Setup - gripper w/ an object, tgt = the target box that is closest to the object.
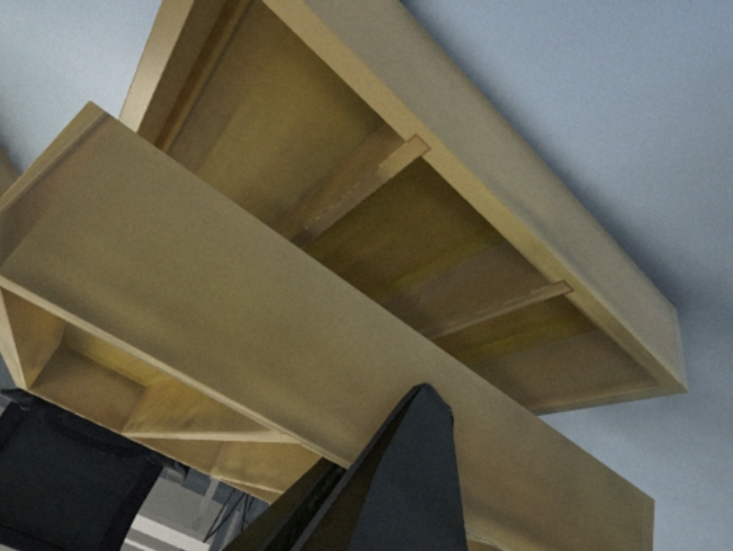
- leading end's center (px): [264, 390]
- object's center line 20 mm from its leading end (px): [248, 427]
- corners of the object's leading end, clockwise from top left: [89, 98], [655, 499], [307, 463], [54, 332]
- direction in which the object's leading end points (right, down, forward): [0.36, -0.83, 0.43]
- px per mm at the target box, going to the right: 2.0
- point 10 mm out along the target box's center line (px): [277, 350]
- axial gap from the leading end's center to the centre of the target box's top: 23 mm
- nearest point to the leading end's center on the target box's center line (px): [267, 373]
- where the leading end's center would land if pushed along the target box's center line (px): [280, 353]

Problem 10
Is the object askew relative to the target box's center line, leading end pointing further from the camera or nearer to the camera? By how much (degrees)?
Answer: nearer, 8 deg

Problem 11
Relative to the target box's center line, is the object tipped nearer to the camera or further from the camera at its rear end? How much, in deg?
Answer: further, 8 deg

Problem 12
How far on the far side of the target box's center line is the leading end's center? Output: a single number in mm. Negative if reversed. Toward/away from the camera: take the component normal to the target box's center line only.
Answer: +21

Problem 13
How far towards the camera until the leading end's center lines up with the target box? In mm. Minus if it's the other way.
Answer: +21

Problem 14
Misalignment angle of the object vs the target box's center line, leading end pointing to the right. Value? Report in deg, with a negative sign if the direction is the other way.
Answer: +1

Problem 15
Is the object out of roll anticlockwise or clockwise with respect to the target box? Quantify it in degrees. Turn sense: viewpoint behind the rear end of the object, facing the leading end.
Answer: anticlockwise, 1 deg
